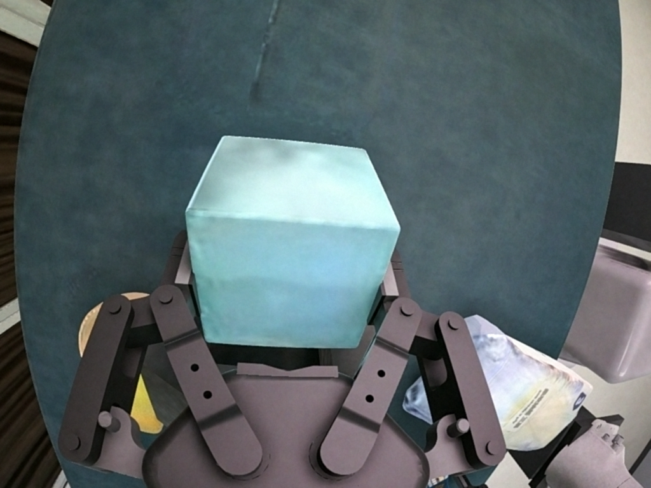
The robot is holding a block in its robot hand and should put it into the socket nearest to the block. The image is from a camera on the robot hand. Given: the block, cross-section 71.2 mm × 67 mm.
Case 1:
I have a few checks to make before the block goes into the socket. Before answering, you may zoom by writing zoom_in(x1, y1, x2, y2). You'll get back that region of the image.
zoom_in(100, 80, 480, 460)
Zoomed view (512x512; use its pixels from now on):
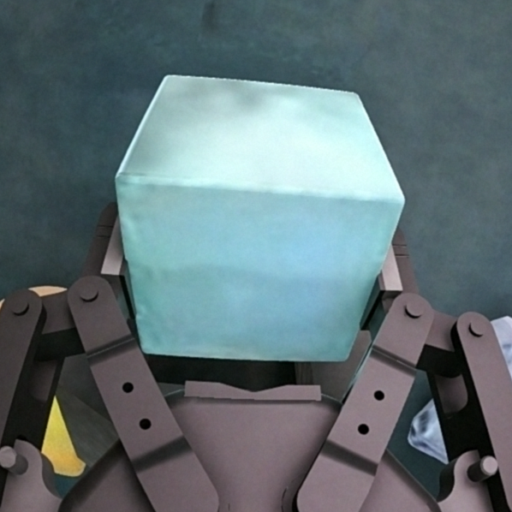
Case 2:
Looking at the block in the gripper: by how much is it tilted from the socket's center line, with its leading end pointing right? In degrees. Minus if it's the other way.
1
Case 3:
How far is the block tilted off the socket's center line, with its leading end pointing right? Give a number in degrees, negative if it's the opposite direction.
1
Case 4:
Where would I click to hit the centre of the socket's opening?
(223, 328)
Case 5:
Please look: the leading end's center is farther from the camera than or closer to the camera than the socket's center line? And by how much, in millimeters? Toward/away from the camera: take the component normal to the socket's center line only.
closer, 2.9 mm
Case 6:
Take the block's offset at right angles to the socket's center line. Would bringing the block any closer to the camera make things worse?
Yes
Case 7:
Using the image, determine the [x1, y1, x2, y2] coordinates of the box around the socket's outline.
[122, 275, 315, 392]
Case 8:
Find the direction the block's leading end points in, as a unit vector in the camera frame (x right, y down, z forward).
[-0.15, 0.78, 0.61]
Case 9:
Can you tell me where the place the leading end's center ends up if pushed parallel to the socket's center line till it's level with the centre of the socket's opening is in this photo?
(241, 334)
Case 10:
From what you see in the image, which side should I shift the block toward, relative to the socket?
The left
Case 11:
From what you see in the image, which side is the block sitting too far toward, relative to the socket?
The right
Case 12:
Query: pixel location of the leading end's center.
(245, 289)
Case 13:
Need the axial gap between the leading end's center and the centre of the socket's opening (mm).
23.7 mm
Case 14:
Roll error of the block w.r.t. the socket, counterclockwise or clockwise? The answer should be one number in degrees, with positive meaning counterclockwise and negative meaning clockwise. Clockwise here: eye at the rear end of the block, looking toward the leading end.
1
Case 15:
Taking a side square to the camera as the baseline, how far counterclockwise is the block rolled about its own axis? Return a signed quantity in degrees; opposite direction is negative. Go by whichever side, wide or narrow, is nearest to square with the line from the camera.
3
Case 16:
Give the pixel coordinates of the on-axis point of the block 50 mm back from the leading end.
(255, 182)
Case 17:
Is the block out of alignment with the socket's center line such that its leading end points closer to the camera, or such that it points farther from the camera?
farther
